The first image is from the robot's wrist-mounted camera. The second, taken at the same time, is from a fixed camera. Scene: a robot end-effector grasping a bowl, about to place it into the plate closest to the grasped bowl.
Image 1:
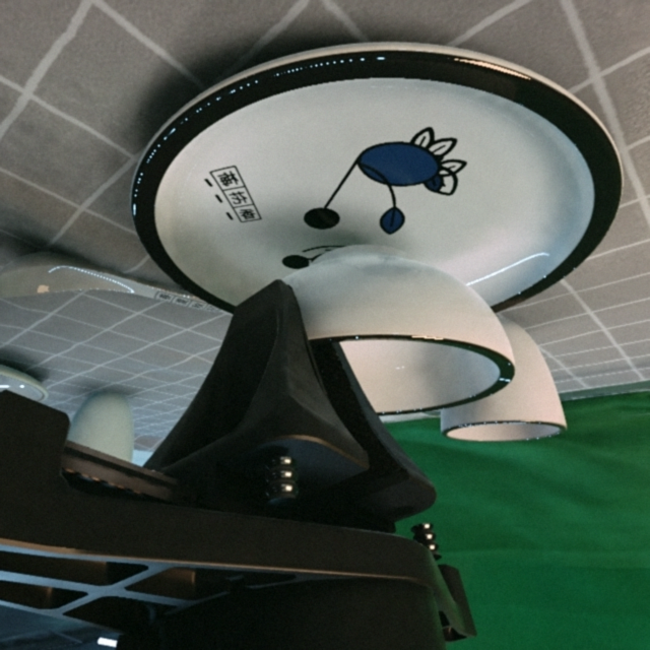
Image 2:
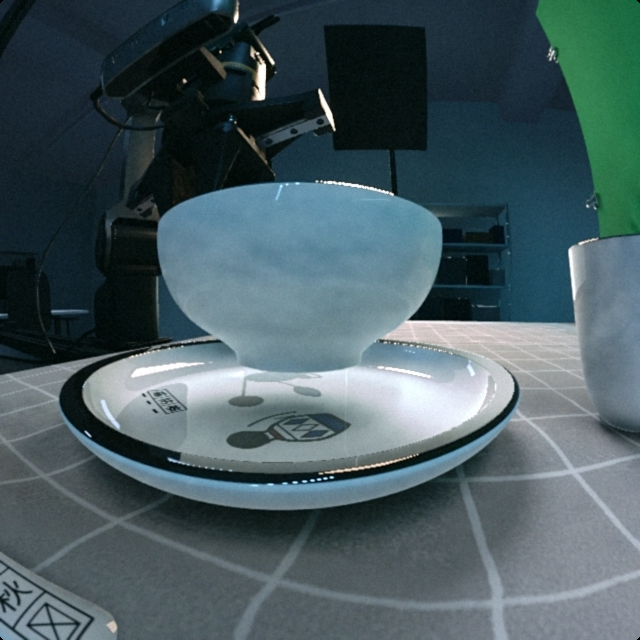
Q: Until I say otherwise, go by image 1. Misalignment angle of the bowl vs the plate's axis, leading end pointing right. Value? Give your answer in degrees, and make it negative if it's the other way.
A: -1

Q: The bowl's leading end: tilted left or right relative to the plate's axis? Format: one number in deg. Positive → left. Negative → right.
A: 1

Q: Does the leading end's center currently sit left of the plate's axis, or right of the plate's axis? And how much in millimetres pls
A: 1 mm left

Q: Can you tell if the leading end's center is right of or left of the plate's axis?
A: left

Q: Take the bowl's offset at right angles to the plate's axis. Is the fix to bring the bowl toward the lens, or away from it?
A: Toward the lens, 11 mm.
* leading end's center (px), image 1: [362, 274]
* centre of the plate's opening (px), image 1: [364, 257]
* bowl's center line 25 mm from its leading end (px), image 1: [364, 325]
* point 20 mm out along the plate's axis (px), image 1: [365, 299]
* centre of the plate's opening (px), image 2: [286, 361]
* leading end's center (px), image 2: [299, 360]
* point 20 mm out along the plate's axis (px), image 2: [285, 316]
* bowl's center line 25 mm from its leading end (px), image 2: [299, 299]
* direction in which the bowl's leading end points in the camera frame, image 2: [-0.01, 1.00, 0.04]
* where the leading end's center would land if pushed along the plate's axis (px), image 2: [299, 365]
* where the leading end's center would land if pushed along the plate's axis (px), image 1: [362, 270]

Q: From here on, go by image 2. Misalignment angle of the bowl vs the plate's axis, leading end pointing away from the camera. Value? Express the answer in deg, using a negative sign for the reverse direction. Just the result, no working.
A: -1
